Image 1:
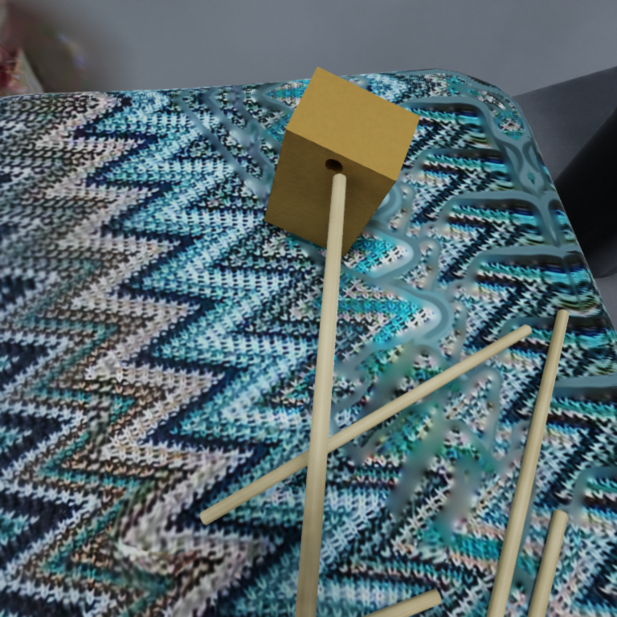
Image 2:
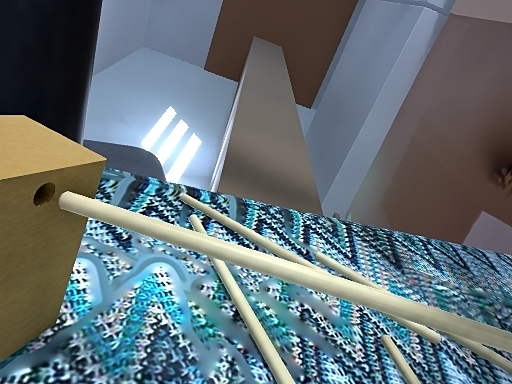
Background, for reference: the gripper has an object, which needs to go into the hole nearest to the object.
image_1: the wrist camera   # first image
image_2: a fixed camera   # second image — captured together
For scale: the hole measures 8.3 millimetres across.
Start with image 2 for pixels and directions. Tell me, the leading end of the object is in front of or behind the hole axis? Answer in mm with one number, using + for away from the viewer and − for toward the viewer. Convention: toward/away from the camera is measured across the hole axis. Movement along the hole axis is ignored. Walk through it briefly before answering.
Image 2: leading end at (61, 198), hole at (44, 194)
Image 1: leading end at (339, 176), hole at (334, 166)
Let g be the gap along the axis, d the offset away from image 2's camera, and s the offset downward in image 2
s ≈ -1.4 mm
In image 2 it looks 4.8 mm out along the axis: 0.83 g + 0.56 d = 4.8
In image 1 it looks 4.3 mm across the axis (right is positive): 0.85 d - 0.53 s = 4.3
Solving: g = 3.0 mm, d = 4.2 mm
=> 4.2
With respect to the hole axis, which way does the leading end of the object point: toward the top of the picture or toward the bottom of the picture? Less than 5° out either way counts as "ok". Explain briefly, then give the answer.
Leading end at (61, 198)
50 mm back along its center line: (209, 246)
If it were straight, that would be at (194, 272)
The difference has a component of 31.7 px toward the top of the picture
At about 3.21 px/mm, that's 31.7 / 3.21 = 9.9 mm
Its back end leans asin(9.9 / 50) = 11° that way, so its leading end points toward the bottom of the picture
=> down
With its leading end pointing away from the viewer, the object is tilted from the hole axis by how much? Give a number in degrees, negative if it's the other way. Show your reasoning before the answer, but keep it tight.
If it were straight, the object would be seen about 58° from end-on
It's seen about 69° from end-on
Its back end leans 69 - 58 = 11° away from the viewer, so its leading end points toward the viewer
=> -11
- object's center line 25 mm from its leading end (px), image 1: (336, 223)
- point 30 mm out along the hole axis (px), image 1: (310, 219)
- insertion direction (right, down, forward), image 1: [0.35, -0.86, 0.37]
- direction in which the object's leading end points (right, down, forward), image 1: [0.09, -0.91, 0.40]
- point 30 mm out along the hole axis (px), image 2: (124, 239)
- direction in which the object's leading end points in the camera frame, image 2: [-0.94, -0.32, -0.08]
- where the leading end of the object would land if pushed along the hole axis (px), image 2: (54, 194)
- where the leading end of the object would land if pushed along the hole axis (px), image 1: (342, 171)
